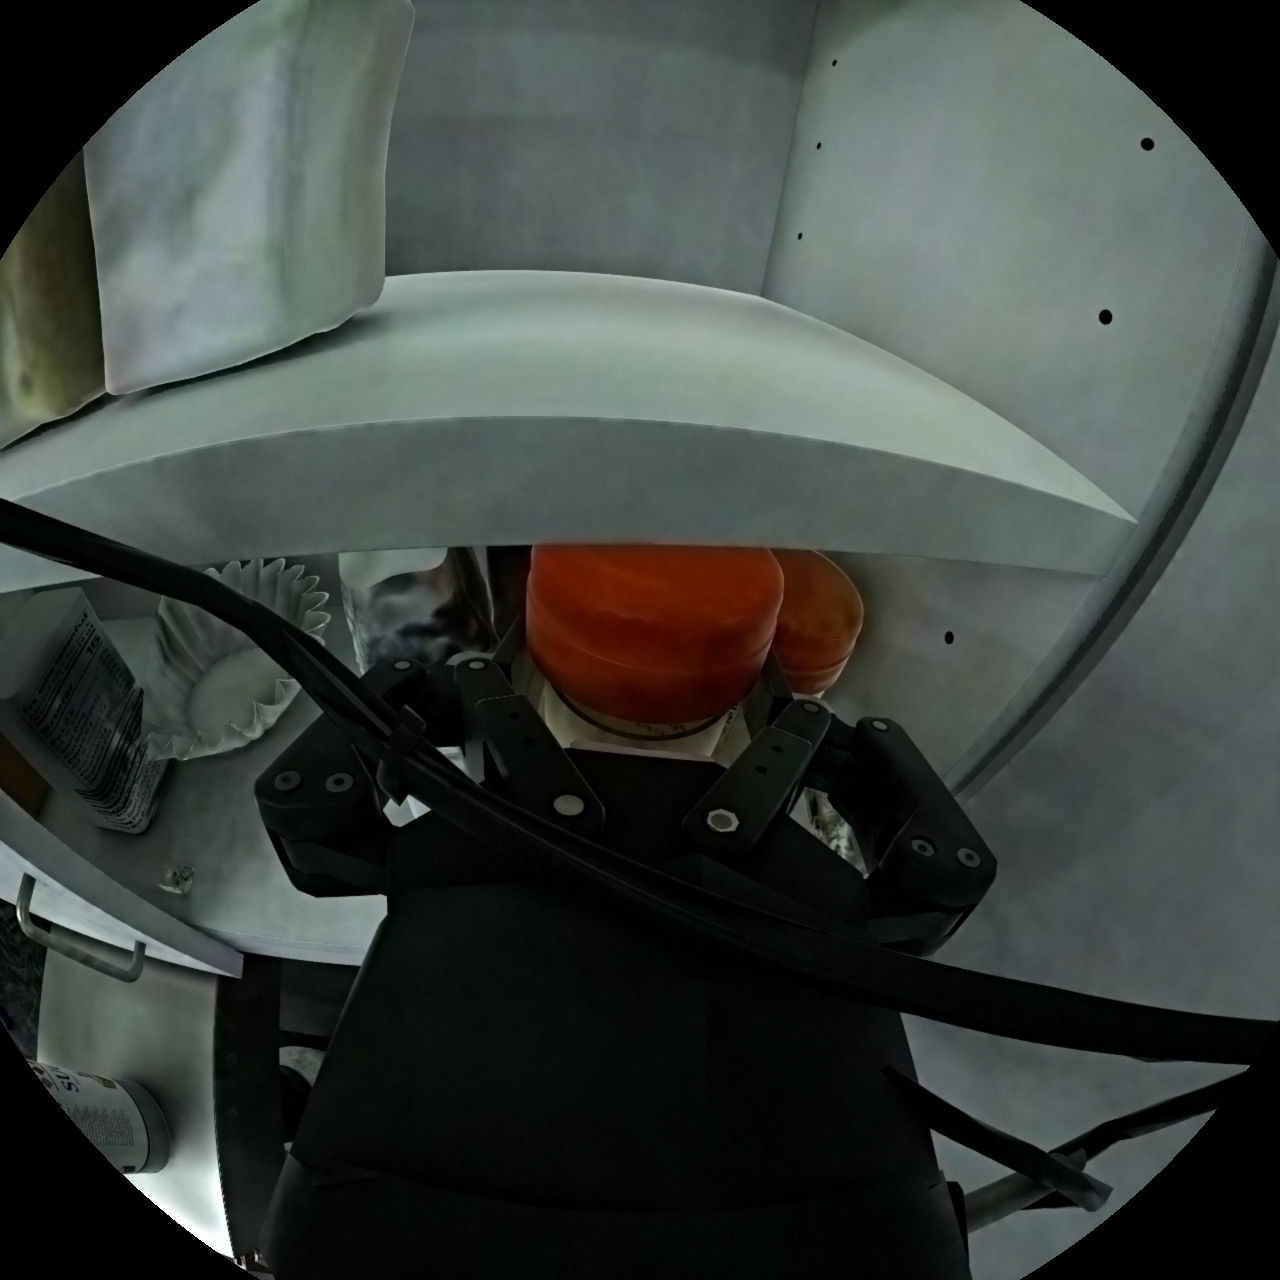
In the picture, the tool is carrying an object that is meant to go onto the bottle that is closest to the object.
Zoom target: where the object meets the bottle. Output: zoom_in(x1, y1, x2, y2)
zoom_in(490, 460, 830, 800)
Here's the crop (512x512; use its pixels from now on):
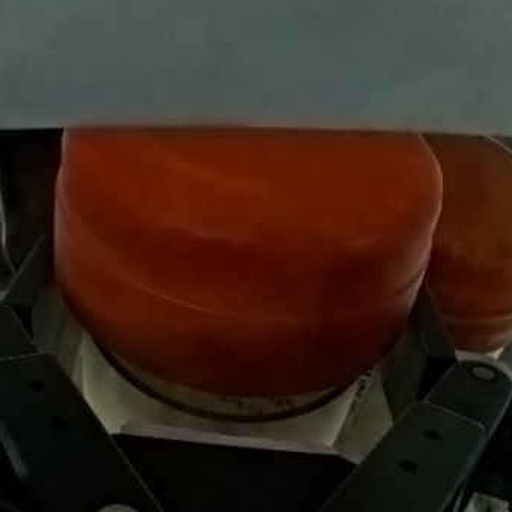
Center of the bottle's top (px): x=230, y=297
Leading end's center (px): x=234, y=266
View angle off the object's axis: 54°
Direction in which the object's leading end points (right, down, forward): [-0.14, 0.79, 0.60]
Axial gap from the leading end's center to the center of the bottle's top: 16.3 mm
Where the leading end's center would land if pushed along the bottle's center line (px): x=224, y=318
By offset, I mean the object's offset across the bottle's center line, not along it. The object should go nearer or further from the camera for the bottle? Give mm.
Further, 6.8 mm.
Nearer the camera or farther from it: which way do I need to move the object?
Farther from it.
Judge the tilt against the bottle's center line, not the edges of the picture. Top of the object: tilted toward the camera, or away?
Away
